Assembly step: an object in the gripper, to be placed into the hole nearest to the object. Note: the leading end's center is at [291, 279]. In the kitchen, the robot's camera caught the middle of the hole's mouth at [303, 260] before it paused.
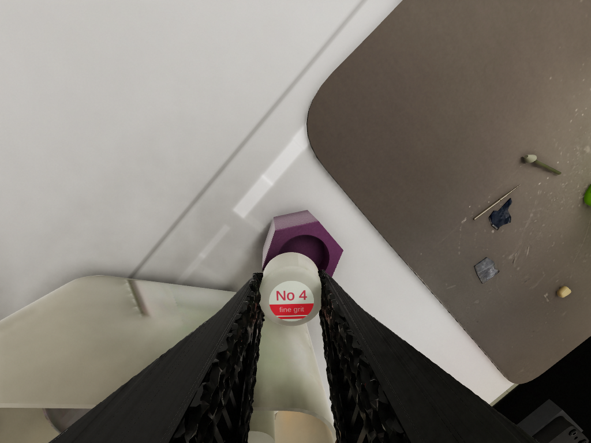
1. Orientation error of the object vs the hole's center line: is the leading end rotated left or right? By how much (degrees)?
Right, 6°

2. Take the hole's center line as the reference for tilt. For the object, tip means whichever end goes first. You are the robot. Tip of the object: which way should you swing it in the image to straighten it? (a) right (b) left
b

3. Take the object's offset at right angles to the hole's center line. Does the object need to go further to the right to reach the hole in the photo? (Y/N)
Y

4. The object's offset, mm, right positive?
-10 mm

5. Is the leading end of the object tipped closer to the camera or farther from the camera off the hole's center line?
Farther

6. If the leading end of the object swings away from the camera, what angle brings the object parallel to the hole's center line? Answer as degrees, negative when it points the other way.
-6

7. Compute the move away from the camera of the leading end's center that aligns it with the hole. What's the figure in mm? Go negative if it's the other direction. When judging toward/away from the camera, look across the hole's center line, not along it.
-1
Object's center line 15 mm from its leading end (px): [291, 294]
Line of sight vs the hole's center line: 28°
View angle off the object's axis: 28°
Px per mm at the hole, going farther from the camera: 1.5
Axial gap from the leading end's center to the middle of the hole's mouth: 14 mm
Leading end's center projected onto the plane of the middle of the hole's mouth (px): [288, 266]
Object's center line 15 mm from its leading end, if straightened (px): [295, 296]
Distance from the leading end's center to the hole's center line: 10 mm
